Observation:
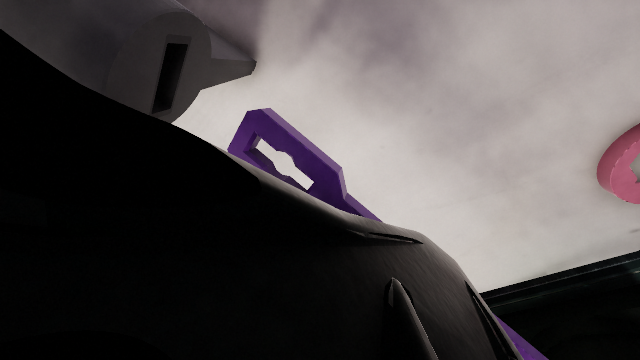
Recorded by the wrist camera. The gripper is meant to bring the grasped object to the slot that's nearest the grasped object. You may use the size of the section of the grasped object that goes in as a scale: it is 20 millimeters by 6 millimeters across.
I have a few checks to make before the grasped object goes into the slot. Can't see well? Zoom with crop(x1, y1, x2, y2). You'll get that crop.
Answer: crop(120, 0, 410, 290)
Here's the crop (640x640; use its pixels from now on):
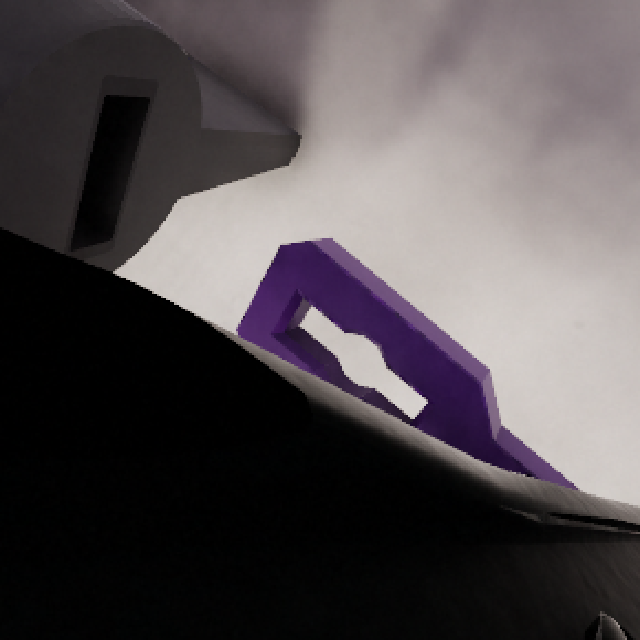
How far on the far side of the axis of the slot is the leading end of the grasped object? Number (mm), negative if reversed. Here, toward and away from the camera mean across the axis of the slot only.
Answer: -3.9
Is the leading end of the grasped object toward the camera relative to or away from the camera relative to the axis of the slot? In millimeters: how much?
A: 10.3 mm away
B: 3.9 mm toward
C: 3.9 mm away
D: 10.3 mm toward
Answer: B
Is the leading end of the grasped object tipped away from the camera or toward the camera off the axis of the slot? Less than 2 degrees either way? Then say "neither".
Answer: away
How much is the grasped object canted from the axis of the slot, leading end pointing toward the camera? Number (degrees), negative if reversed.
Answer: -9
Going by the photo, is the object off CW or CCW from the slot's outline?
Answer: It's off 2° CW.
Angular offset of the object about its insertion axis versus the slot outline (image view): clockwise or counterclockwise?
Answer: clockwise
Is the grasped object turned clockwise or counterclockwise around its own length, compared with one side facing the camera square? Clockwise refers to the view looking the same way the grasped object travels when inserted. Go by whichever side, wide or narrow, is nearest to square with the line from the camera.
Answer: counterclockwise
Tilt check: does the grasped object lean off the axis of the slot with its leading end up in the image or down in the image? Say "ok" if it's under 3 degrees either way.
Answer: up
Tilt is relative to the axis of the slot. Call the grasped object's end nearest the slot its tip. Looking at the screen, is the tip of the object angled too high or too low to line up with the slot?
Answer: Too high
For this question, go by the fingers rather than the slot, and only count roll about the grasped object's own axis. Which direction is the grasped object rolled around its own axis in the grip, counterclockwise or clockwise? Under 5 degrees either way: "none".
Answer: none
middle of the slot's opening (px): [108, 176]
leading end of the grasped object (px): [269, 286]
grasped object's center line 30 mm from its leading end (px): [440, 428]
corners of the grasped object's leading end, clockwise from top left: [284, 234], [309, 232], [257, 328], [230, 338]
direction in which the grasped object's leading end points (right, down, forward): [-0.77, -0.64, -0.01]
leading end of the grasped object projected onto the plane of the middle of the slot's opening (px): [91, 167]
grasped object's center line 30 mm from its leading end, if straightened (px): [451, 407]
